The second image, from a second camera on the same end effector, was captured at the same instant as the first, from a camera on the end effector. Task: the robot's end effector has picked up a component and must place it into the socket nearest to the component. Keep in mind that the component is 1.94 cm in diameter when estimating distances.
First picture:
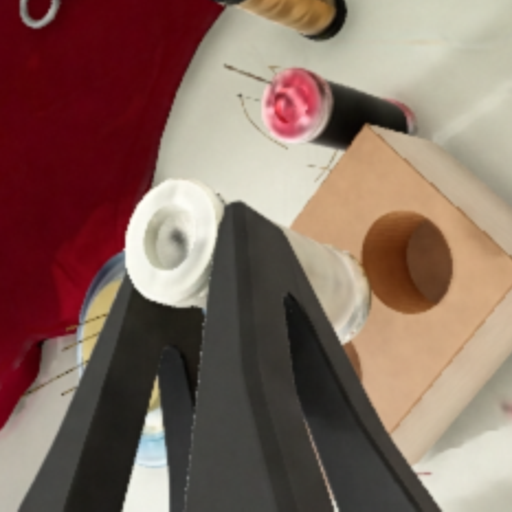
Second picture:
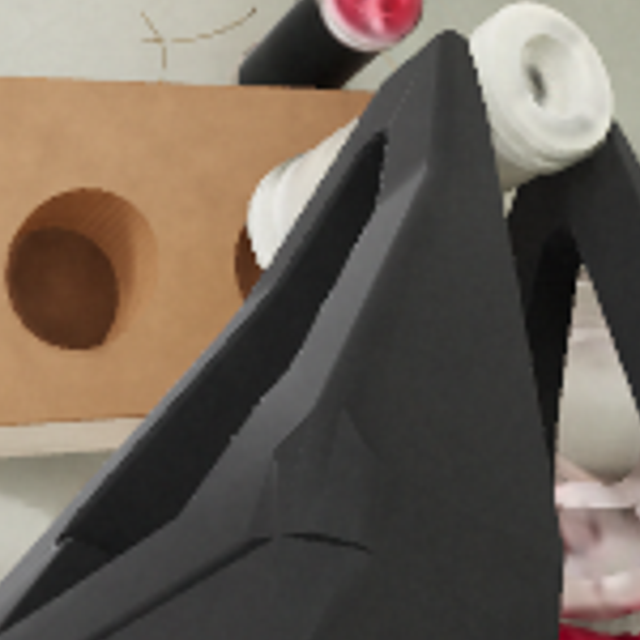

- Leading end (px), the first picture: [330, 296]
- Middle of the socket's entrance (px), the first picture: [405, 260]
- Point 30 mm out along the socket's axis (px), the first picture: [341, 261]
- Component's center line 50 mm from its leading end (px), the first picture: [194, 245]
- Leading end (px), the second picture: [305, 231]
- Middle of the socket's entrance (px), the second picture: [302, 262]
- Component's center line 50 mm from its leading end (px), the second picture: [517, 98]
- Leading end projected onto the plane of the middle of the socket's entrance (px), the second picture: [249, 268]
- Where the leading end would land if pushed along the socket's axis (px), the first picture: [384, 292]
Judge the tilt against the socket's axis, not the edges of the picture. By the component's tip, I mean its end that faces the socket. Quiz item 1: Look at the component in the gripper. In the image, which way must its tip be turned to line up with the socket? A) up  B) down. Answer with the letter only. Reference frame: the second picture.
A
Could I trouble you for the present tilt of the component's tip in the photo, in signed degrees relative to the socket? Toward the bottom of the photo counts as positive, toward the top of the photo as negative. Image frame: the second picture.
+6.1°
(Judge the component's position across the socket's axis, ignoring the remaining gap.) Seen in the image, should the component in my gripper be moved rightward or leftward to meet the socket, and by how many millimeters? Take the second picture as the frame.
Rightward, 8.9 mm
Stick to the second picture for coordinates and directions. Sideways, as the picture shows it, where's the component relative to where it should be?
Too far left
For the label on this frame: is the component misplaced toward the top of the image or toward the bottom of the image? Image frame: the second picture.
Bottom
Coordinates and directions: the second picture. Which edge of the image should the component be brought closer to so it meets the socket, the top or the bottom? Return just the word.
top
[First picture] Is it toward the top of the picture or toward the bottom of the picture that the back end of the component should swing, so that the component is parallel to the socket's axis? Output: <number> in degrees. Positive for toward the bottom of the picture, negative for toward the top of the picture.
10.8
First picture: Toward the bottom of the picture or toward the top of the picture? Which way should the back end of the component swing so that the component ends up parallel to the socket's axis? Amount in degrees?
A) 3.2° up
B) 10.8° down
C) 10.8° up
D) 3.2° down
B
